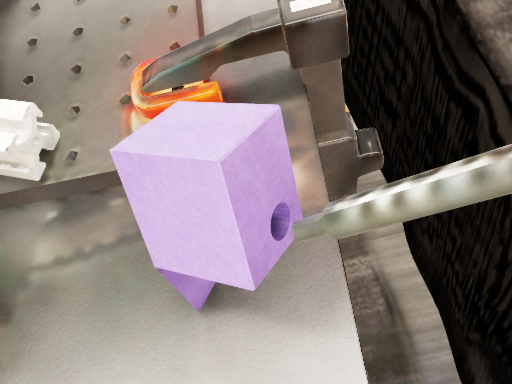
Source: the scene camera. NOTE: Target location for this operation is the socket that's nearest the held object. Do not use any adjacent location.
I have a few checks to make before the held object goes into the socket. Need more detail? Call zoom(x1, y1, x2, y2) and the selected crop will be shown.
zoom(170, 140, 400, 370)
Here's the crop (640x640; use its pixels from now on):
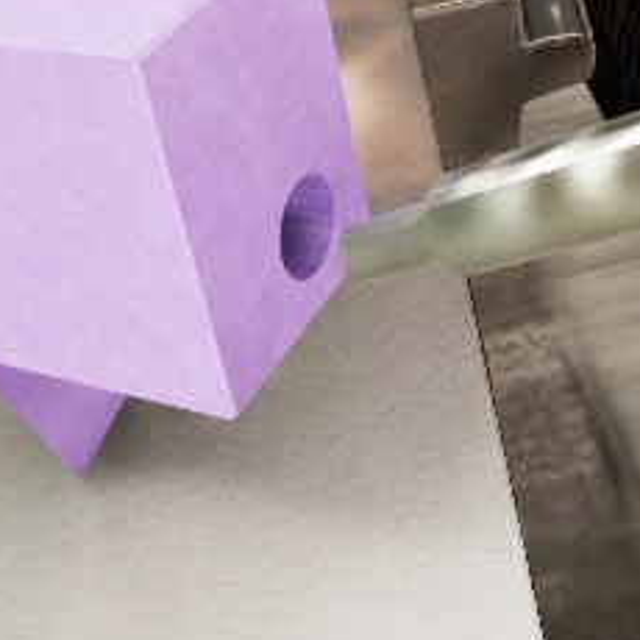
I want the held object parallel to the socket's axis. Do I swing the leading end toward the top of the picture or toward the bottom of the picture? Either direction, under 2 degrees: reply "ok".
up
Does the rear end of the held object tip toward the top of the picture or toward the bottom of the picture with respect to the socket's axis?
up
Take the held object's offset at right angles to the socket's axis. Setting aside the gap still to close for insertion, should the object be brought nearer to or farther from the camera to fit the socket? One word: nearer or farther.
farther
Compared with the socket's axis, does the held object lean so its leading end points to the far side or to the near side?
far side
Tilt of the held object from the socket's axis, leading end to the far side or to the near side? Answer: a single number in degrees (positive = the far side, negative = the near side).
+14
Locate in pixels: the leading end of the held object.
(358, 253)
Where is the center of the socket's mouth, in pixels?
(307, 227)
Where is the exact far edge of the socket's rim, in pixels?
(333, 231)
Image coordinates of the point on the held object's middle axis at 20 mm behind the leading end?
(521, 206)
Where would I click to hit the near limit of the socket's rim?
(280, 222)
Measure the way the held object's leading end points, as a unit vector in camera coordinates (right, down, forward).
[-0.70, 0.26, 0.66]
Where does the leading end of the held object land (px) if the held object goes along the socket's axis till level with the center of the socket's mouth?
(281, 240)
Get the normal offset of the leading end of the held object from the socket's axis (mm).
5.3 mm
